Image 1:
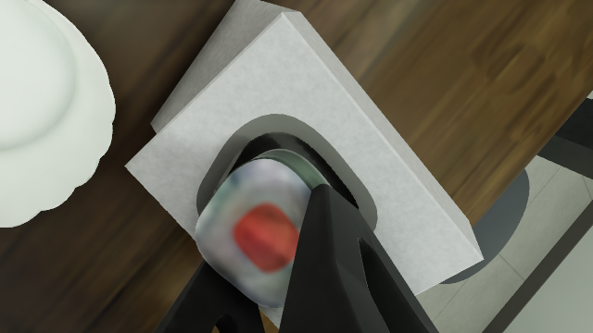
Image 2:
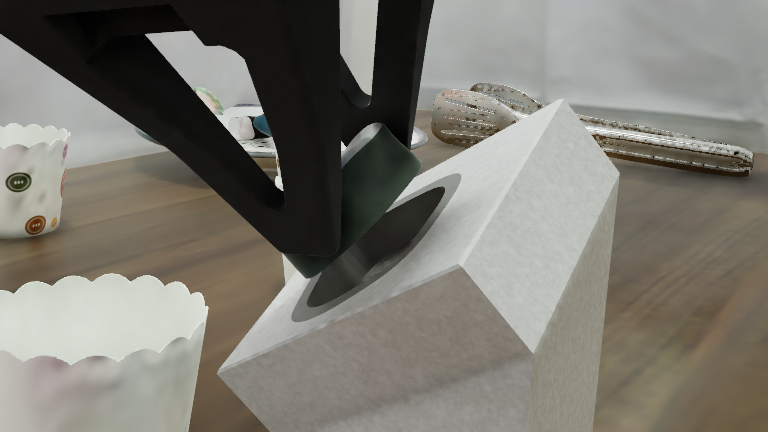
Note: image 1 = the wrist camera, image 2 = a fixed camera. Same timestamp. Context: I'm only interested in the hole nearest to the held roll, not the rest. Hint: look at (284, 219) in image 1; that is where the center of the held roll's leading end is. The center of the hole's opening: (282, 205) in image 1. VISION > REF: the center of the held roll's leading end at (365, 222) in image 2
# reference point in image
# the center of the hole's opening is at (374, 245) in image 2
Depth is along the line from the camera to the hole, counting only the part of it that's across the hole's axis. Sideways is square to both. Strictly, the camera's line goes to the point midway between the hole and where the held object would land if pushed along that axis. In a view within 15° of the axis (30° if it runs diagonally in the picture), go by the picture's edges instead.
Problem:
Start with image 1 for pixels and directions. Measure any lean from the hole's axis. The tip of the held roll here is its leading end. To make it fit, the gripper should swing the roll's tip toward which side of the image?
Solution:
Left

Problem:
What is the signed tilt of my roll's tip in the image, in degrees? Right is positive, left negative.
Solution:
7°

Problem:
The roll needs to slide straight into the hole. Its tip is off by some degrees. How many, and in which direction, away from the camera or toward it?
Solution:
5 degrees, away from the camera.
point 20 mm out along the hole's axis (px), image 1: (262, 243)
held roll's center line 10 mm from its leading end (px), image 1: (271, 233)
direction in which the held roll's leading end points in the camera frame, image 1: [0.27, -0.21, 0.94]
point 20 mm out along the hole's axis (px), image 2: (319, 179)
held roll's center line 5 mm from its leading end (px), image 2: (350, 207)
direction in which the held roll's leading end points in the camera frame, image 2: [0.70, 0.71, 0.11]
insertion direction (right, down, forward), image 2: [0.62, 0.75, 0.23]
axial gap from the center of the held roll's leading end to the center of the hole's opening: 5.7 mm
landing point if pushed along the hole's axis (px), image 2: (380, 240)
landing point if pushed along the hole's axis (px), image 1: (288, 209)

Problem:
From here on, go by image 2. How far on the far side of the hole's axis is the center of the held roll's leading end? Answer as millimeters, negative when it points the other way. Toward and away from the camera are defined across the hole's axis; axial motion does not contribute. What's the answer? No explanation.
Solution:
-0.9

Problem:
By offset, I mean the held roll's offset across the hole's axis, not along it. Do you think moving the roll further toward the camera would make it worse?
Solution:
Yes
